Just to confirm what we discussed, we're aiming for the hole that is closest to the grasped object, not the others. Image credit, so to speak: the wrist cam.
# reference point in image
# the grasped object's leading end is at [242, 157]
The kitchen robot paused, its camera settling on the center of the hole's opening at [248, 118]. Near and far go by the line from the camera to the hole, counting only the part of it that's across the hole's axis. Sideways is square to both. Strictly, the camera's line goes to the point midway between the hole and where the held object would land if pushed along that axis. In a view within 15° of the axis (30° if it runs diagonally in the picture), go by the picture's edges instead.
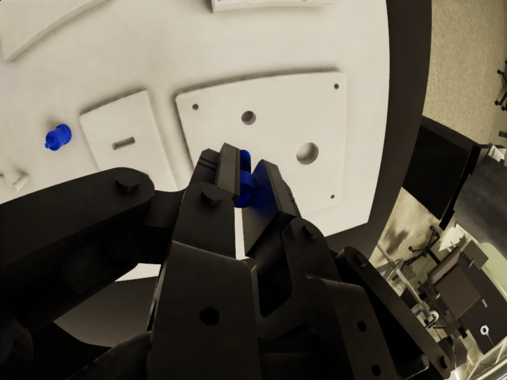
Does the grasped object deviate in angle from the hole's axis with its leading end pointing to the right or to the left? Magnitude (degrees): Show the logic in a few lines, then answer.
Leading end at [242, 157]
20 mm back along its center line: [241, 182]
If it were straight, that would be at [250, 177]
The difference has a component of 10.6 px to the left
At about 2.5 px/mm, that's 10.6 / 2.5 = 4.2 mm
Its back end leans asin(4.2 / 20) = 12° that way, so its leading end points to the right
So: Right, 12 degrees

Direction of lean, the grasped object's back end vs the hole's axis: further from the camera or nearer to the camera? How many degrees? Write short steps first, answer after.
Leading end at [242, 157]
20 mm back along its center line: [241, 182]
If it were straight, that would be at [250, 177]
The difference has a component of 0.7 px further from the camera
At about 2.15 px/mm, that's 0.7 / 2.15 = 0.3 mm
Its back end leans asin(0.3 / 20) = 1° that way, so its leading end points nearer to the camera
So: Further, 1 degree

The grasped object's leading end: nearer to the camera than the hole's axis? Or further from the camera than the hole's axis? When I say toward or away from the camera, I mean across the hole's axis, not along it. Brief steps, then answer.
Leading end at [242, 157], hole at [248, 118]
Gap along the axis ≈ 33.7 mm
Pushed straight in, it lands at [233, 135]
Its miss has a component of 7.7 px further from the camera
Scale that way ≈ 1.54 px/mm
Offset = 7.7 / 1.54 = 5.0 mm
So: Further

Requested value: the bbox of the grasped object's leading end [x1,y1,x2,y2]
[233, 149, 250, 164]

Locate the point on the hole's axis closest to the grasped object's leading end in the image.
[261, 135]
